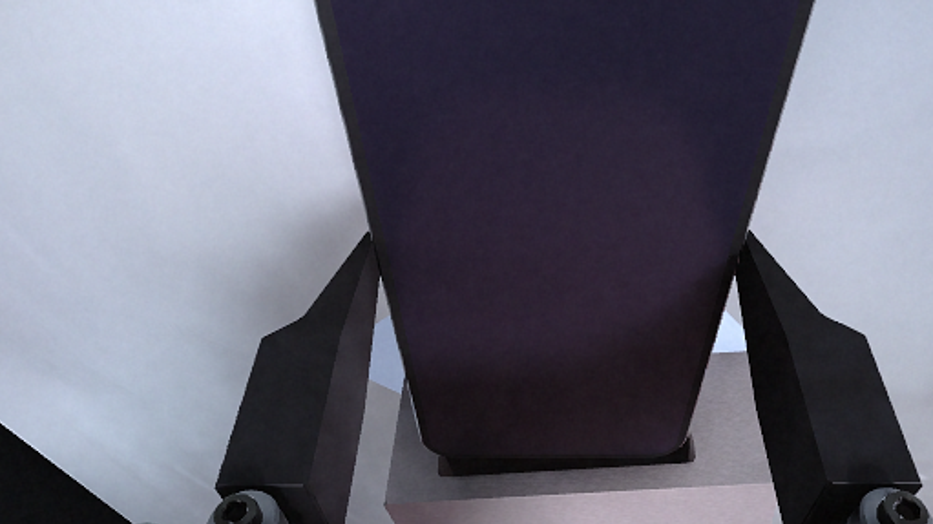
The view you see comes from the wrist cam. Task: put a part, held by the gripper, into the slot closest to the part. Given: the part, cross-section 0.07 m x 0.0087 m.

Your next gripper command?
Swing the part's rear end 7° left, pivoting on its leading end. Move the part 2.8 mm right and 2.4 mm to the far side. Then push it straight in.
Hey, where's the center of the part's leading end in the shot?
(552, 447)
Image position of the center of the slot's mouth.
(563, 452)
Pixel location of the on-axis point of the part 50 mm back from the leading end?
(555, 329)
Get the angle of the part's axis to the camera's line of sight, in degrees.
31°
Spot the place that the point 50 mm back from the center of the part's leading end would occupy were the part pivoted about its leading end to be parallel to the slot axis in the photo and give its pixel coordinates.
(527, 328)
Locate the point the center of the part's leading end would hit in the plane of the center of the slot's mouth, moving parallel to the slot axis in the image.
(555, 461)
